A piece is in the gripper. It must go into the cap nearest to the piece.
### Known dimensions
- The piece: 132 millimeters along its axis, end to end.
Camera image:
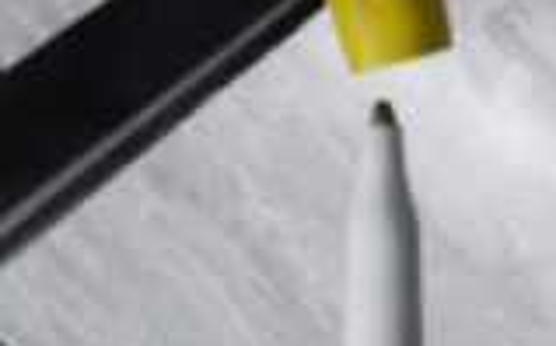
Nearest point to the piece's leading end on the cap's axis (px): (411, 95)
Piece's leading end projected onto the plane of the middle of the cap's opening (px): (374, 66)
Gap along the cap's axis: 3.7 mm
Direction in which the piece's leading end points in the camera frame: [0.00, -1.00, 0.03]
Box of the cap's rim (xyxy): [357, 48, 447, 73]
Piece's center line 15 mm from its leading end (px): (383, 237)
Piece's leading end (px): (382, 99)
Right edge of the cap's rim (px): (448, 48)
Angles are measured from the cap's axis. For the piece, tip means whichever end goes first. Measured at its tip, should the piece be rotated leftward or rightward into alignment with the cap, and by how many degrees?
Leftward, 14.7°
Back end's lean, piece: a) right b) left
b
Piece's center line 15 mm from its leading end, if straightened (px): (418, 230)
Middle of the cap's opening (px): (402, 61)
